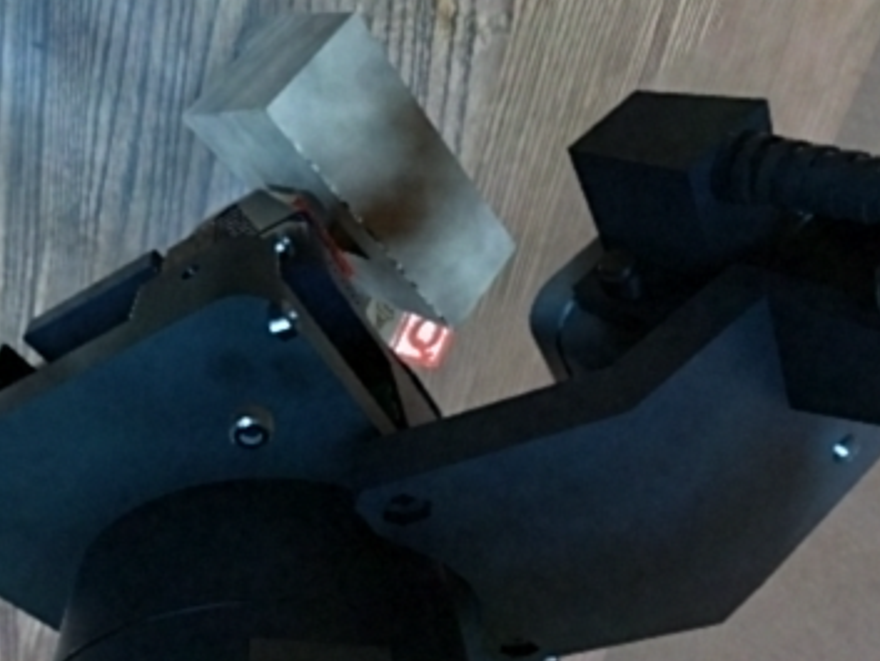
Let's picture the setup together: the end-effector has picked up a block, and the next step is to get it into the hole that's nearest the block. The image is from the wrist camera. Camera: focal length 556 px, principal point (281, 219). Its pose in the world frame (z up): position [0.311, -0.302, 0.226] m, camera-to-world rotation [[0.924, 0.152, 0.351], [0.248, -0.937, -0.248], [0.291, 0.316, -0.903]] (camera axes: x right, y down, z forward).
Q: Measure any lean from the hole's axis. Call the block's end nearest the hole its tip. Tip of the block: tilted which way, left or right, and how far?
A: 7.5° to the right
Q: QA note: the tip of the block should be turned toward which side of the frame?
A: Left
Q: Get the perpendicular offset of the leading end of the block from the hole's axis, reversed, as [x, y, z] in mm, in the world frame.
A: [1.1, -1.8, -3.2]
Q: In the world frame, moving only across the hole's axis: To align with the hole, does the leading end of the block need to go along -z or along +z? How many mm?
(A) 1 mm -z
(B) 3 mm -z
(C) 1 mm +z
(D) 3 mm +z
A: B
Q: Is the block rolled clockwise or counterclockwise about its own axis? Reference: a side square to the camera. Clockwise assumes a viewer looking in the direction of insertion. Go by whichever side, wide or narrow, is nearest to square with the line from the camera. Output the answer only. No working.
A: Clockwise
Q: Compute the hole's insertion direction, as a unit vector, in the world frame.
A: [0.55, 0.79, -0.25]
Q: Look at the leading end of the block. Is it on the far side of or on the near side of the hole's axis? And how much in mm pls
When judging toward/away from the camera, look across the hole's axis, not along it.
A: Can't tell exactly from this view: somewhere between 11 mm to the near side and 2 mm to the far side. A closer look or another angle would help.
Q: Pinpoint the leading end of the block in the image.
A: (307, 229)
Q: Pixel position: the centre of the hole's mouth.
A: (315, 220)
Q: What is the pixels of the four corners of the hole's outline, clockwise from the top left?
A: (262, 182), (311, 191), (372, 260), (318, 243)
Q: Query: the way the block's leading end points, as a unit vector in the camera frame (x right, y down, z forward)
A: [0.73, -0.65, 0.23]
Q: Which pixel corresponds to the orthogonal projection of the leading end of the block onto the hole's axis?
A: (305, 231)
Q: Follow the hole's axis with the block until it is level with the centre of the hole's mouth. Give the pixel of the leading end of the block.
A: (317, 217)
